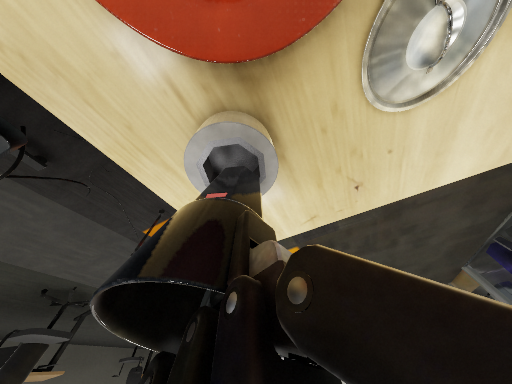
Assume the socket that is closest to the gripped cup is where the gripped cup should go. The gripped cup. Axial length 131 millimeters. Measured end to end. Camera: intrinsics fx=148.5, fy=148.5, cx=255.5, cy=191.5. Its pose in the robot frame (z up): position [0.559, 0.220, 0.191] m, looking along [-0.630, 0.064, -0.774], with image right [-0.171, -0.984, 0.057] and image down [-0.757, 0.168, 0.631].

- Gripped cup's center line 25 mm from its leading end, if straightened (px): (238, 201)

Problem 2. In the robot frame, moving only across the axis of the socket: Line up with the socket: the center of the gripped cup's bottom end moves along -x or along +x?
+x

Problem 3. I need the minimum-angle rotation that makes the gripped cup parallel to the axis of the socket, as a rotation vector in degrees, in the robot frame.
[5, -10, 0]
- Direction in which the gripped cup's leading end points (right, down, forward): [0.06, -0.49, 0.87]
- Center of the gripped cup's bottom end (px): (239, 186)
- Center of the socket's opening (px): (232, 171)

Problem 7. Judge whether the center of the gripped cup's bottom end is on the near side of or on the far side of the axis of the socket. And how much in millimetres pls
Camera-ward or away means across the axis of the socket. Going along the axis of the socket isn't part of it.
17 mm to the far side

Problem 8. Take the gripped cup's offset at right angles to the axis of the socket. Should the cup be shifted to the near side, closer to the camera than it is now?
Yes

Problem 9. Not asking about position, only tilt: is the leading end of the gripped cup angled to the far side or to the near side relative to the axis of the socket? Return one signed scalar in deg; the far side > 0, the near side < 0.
+8

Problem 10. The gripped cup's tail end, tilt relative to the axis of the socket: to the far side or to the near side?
Near side

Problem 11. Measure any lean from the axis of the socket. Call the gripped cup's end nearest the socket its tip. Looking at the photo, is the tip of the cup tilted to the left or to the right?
To the right.

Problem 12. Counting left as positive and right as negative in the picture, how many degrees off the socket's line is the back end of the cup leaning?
8°
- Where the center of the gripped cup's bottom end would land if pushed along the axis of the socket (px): (239, 184)

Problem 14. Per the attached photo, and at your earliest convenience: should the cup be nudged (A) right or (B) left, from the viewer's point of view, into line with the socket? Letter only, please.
B

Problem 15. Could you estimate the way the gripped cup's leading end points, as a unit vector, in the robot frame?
[-0.18, -0.08, -0.98]
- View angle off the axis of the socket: 32°
